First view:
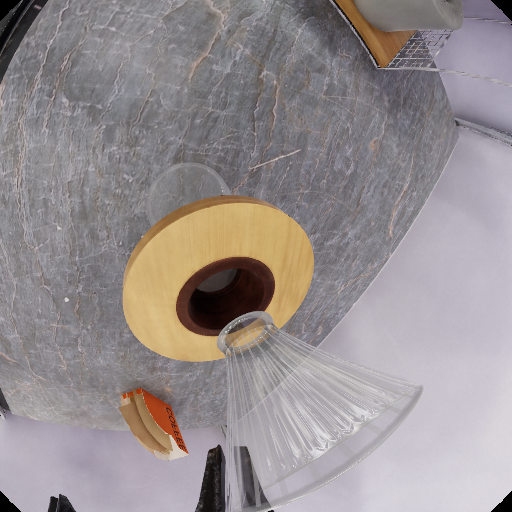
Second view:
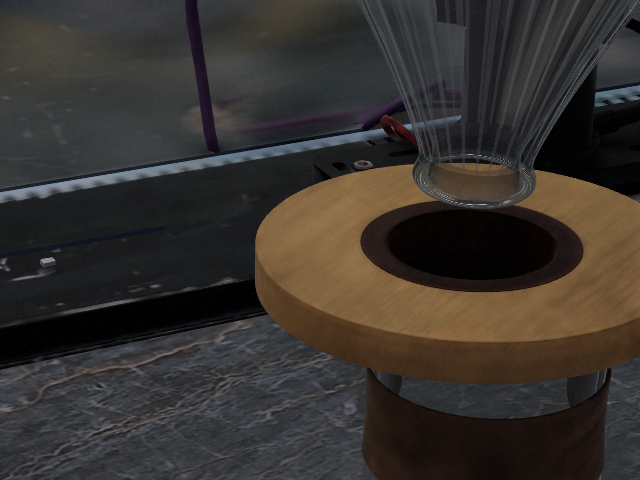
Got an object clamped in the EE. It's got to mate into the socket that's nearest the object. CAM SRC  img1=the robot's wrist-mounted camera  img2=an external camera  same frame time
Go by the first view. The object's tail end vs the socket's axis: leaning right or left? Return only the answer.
Right
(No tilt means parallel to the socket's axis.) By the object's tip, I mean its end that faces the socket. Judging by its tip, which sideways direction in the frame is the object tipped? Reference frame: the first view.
Left
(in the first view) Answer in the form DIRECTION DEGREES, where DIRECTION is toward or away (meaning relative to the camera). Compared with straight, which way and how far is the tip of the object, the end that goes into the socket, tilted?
toward 4
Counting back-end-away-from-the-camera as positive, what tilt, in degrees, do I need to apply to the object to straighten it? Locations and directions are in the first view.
-4 degrees
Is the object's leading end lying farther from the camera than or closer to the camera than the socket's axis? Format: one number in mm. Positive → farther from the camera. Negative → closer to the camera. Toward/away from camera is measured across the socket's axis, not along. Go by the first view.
5.2
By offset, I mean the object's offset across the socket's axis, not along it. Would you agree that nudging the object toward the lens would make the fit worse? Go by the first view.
No
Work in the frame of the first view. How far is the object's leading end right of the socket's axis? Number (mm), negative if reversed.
0.4
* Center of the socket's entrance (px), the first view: (228, 301)
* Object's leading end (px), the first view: (244, 331)
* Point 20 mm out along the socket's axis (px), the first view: (240, 326)
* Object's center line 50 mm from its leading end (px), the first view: (295, 409)
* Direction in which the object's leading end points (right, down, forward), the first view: [-0.47, -0.55, 0.69]
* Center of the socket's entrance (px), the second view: (471, 243)
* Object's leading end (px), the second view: (473, 181)
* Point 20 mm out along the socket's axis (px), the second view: (475, 176)
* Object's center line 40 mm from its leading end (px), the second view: (487, 45)
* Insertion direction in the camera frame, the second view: [-0.02, 0.91, 0.41]
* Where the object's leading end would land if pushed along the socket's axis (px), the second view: (470, 250)
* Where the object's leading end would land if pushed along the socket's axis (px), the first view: (231, 306)
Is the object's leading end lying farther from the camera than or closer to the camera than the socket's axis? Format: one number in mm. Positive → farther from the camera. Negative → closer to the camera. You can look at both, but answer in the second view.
-5.2
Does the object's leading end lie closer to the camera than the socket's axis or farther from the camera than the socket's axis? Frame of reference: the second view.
Closer
